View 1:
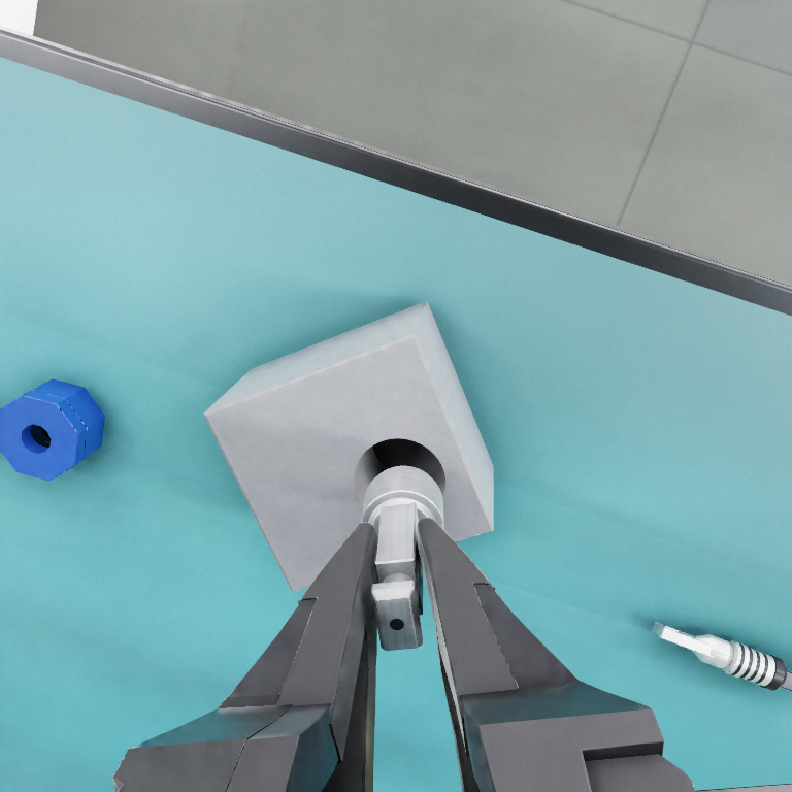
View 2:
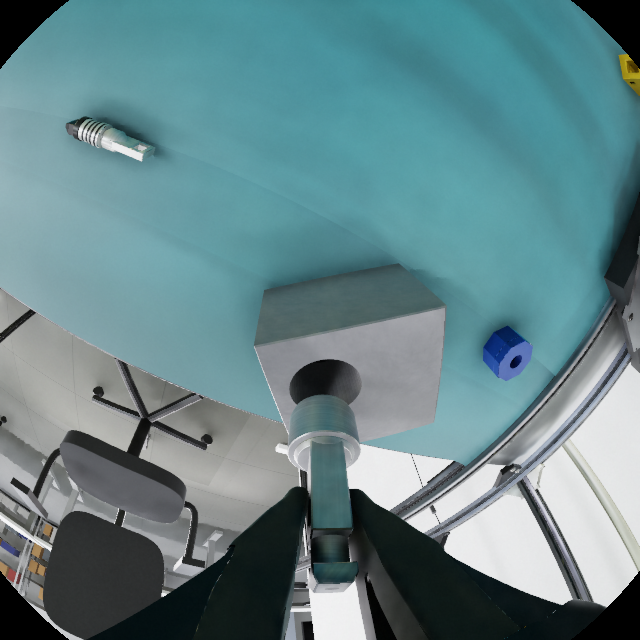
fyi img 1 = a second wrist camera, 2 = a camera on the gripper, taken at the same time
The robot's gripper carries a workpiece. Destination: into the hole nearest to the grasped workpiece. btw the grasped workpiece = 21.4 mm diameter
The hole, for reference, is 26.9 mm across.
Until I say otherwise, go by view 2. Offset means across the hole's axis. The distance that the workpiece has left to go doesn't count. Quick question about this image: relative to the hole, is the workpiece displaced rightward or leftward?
It's displaced leftward.
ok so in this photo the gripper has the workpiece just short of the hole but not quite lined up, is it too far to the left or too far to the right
too far to the left
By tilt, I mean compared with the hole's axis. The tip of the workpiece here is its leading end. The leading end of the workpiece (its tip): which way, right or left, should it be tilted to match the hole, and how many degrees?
Left, 4°
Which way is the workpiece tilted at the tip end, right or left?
Right
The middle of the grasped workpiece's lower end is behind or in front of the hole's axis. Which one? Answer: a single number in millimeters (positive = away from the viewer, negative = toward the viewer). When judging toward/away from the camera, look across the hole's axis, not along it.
0.2
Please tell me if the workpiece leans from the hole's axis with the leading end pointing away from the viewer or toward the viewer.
Away
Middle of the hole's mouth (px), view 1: (399, 481)
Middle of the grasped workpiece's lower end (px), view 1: (403, 497)
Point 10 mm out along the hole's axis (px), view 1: (395, 496)
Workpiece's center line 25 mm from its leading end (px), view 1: (401, 545)
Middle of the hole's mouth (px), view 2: (326, 388)
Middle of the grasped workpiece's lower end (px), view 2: (322, 416)
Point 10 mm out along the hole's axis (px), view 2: (329, 407)
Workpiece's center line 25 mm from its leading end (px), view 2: (325, 478)
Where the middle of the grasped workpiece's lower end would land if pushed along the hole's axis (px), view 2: (318, 390)
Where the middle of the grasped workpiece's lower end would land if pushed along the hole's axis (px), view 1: (408, 478)
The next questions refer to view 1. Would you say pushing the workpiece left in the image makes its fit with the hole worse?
No
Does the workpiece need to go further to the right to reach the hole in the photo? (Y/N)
N
